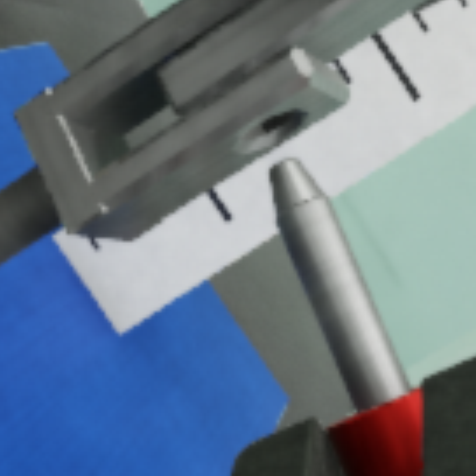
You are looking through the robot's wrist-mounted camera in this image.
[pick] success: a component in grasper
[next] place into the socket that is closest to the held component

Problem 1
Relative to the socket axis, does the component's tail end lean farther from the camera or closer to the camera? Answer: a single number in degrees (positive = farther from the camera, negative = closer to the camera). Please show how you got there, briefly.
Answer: If it were straight, the component would be seen about 74° from end-on
It's seen about 79° from end-on
Its tail end leans 79 - 74 = 5° farther from the camera, so its leading end points closer to the camera
Answer: +5
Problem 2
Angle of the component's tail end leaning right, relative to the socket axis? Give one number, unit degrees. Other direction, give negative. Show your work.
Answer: Leading end at [282, 162]
20 mm back along its center line: [376, 382]
If it were straight, that would be at [393, 373]
The difference has a component of 18.9 px left
At about 12.26 px/mm, that's 18.9 / 12.26 = 1.5 mm
Its tail end leans asin(1.5 / 20) = 4° that way, so its leading end points right
Answer: -4
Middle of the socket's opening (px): [270, 130]
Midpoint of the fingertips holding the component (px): [417, 467]
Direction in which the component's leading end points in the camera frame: [-0.39, -0.91, 0.12]
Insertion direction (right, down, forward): [-0.46, -0.87, 0.21]
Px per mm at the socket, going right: 11.5
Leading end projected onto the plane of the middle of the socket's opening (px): [262, 124]
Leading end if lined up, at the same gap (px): [289, 167]
